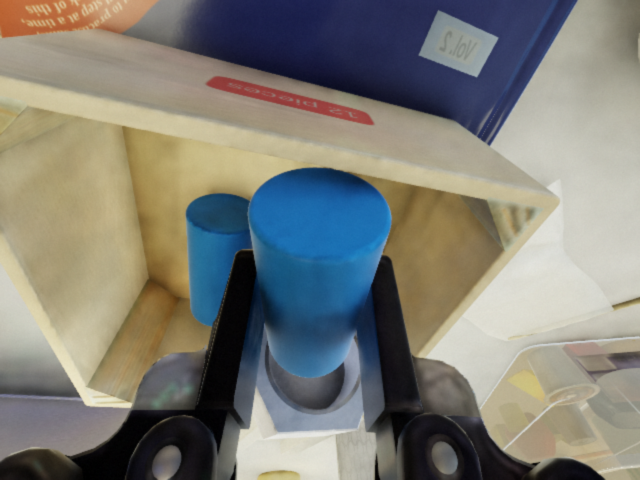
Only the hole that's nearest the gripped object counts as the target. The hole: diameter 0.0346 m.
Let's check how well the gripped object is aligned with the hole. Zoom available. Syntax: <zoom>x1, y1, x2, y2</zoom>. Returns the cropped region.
<zoom>230, 140, 570, 480</zoom>
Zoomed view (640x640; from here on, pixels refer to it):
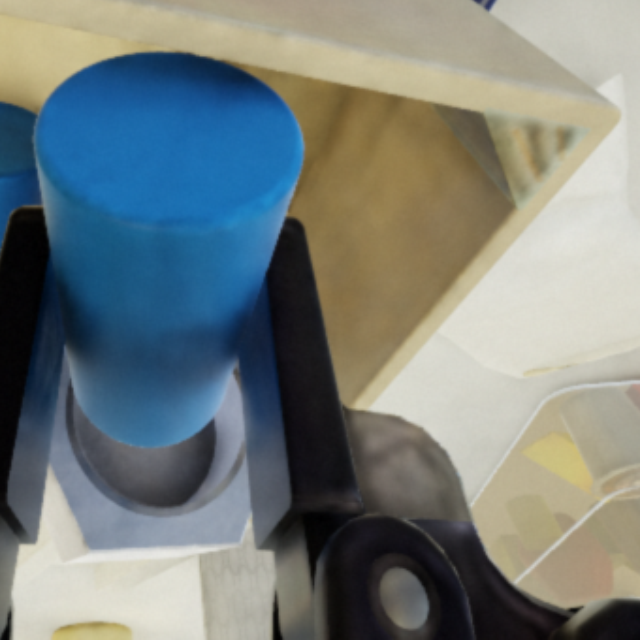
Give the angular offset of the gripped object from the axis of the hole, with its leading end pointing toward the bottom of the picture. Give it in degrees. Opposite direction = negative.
7
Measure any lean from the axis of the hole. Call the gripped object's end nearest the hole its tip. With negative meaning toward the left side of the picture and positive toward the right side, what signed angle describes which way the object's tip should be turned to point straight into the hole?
-11°
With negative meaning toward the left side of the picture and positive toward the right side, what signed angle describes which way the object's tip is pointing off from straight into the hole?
+11°
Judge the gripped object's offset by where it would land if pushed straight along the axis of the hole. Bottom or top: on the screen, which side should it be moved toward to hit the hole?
bottom
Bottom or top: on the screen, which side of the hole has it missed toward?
top
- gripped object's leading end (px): (150, 367)
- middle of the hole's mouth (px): (161, 406)
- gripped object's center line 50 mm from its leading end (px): (165, 185)
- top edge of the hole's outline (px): (162, 322)
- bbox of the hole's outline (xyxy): [73, 322, 243, 508]
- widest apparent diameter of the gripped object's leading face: 156 px
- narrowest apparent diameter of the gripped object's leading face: 149 px
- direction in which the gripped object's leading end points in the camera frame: [-0.06, 0.69, 0.72]
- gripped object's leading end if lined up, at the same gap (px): (171, 395)
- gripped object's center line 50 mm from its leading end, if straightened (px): (245, 231)
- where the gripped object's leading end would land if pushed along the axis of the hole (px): (141, 379)
